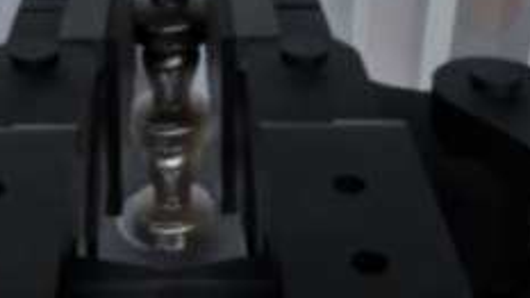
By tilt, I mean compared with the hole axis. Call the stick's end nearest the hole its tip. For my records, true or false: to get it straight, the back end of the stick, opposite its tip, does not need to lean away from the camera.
True
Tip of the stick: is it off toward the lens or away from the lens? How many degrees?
Toward the lens, 4.9°
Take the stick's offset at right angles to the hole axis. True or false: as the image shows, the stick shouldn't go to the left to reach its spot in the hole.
False
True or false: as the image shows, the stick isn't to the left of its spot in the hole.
True
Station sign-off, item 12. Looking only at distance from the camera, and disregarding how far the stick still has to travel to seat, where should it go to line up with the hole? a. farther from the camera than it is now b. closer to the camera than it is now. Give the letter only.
a
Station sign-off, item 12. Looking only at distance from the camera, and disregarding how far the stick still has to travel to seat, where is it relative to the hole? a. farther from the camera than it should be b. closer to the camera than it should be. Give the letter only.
b
